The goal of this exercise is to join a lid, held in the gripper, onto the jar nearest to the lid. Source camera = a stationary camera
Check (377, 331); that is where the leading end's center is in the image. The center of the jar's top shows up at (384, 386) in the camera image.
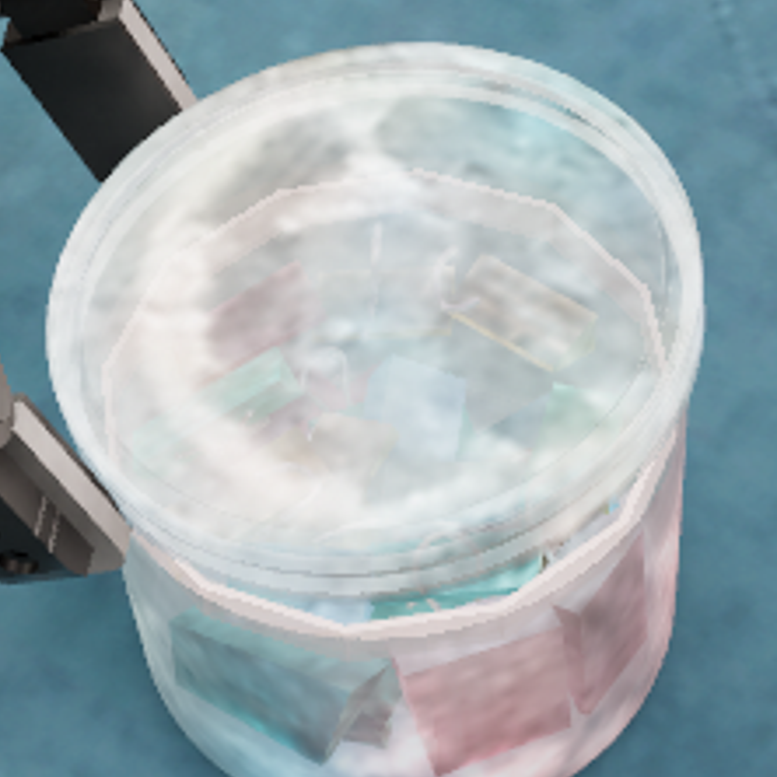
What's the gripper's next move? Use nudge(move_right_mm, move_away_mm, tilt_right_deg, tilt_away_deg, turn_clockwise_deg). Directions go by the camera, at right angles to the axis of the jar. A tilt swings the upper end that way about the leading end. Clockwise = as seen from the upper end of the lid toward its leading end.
nudge(0.1, -1.5, 4, 0, 0)
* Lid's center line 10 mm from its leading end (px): (368, 291)
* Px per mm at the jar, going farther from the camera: 4.9
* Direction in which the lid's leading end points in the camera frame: [0.17, 0.54, 0.82]
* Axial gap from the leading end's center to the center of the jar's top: 12.5 mm
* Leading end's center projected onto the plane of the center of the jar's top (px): (382, 379)
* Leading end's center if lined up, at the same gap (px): (379, 338)
